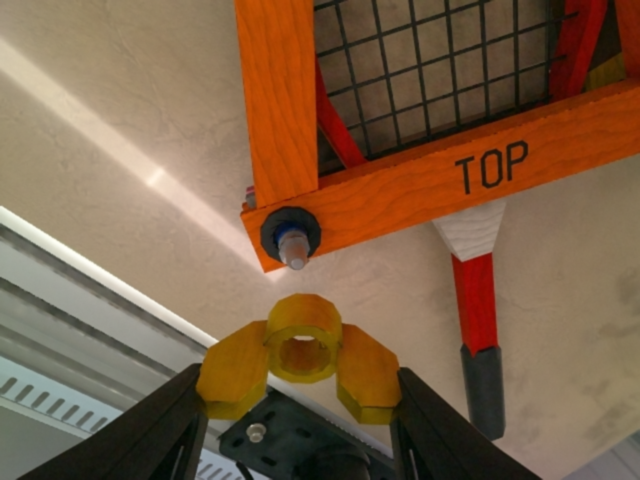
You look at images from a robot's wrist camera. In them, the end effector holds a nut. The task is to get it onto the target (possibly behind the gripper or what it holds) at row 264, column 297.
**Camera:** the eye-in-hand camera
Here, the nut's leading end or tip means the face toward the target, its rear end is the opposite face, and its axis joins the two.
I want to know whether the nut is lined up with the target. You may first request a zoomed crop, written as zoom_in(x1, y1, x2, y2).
zoom_in(200, 170, 410, 380)
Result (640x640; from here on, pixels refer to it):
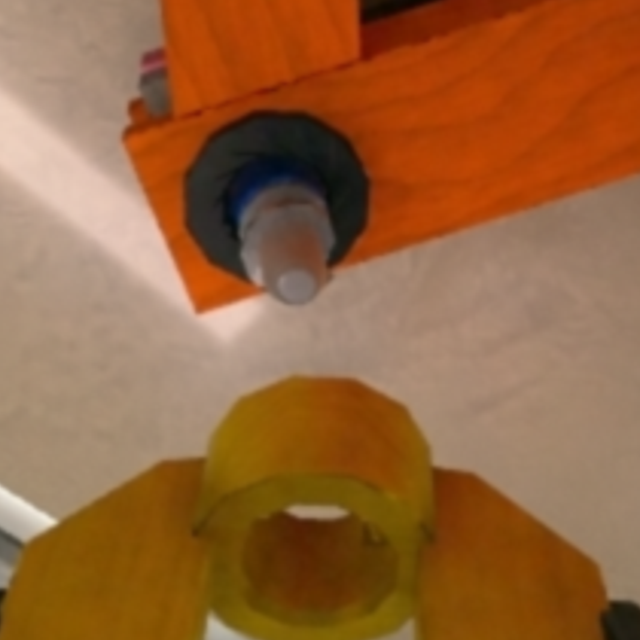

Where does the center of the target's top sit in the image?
(297, 287)

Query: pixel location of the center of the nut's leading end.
(319, 461)

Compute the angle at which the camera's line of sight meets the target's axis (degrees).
29

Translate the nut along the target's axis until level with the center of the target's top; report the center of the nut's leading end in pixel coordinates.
(295, 333)

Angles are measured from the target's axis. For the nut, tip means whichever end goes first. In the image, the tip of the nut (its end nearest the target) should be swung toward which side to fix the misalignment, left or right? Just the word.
left

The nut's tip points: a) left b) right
b

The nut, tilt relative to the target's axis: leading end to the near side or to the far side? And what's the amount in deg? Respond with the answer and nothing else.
2° to the near side

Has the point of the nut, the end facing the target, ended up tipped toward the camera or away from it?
Toward the camera

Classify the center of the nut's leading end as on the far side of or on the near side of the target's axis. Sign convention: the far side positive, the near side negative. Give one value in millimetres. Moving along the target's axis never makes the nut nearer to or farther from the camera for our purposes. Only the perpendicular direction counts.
6.2

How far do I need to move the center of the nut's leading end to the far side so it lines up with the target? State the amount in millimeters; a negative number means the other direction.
-6.2
